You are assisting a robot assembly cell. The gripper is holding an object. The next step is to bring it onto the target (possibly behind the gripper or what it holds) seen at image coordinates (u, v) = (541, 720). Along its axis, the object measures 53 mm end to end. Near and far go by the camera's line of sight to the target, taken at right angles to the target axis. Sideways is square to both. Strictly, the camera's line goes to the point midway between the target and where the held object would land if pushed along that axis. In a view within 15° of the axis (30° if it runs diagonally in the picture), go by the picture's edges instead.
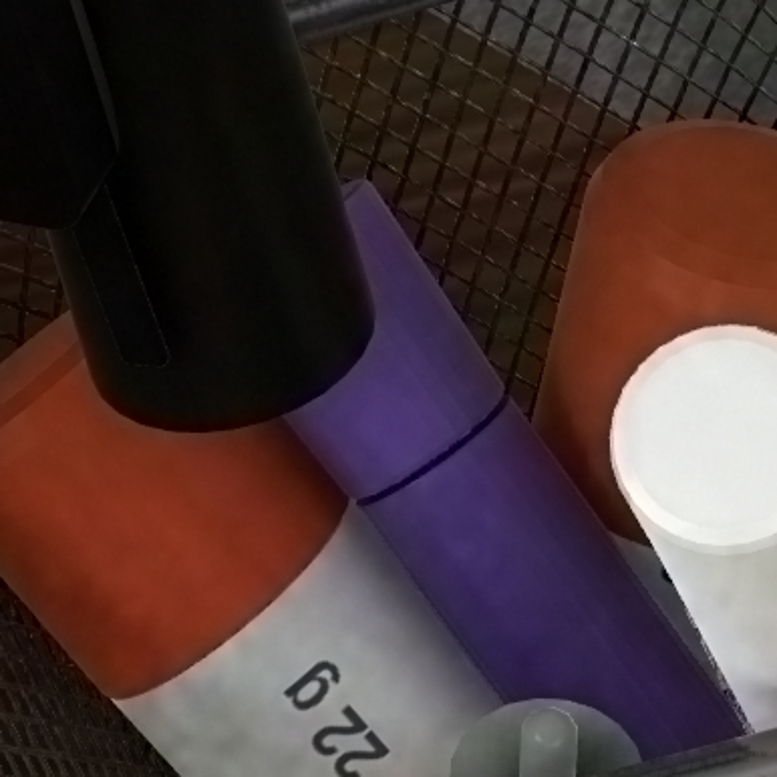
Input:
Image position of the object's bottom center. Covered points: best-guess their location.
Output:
[234, 340]

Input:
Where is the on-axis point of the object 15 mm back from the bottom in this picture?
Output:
[175, 150]

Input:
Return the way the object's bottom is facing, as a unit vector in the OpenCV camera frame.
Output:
[0.13, 0.72, 0.68]

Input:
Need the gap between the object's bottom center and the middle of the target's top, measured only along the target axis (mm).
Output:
40.1

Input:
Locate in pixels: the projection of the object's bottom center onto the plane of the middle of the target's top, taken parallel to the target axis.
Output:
[438, 724]

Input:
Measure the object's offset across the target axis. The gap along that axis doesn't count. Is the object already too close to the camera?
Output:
No

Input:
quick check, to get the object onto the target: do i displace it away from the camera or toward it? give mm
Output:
toward the camera, 4.4 mm

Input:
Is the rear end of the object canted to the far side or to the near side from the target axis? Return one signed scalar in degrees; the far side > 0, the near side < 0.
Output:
2

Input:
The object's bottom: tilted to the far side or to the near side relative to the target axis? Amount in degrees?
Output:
2° to the near side

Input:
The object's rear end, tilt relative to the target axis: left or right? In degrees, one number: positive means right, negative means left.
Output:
9
